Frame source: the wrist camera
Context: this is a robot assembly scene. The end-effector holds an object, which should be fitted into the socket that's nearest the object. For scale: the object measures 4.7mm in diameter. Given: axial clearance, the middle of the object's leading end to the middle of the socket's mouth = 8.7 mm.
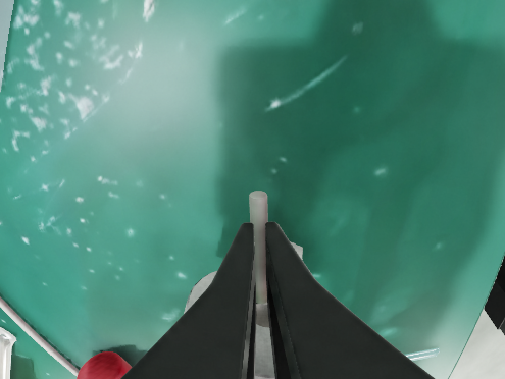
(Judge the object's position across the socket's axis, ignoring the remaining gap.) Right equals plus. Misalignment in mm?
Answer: -2.9 mm
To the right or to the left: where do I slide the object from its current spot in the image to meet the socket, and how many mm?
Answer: To the right, 2.9 mm
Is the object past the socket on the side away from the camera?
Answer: No
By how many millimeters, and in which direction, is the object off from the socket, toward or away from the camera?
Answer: 2.8 mm toward the camera
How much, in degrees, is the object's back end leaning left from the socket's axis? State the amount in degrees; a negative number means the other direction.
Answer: +16.3
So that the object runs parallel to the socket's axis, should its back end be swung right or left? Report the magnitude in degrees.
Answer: right, 16.3°
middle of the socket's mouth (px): (264, 315)
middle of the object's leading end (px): (261, 299)
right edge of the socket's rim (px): (280, 321)
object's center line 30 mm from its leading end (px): (259, 218)
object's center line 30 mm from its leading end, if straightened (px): (292, 222)
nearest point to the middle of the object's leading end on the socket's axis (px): (272, 297)
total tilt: 17.0°
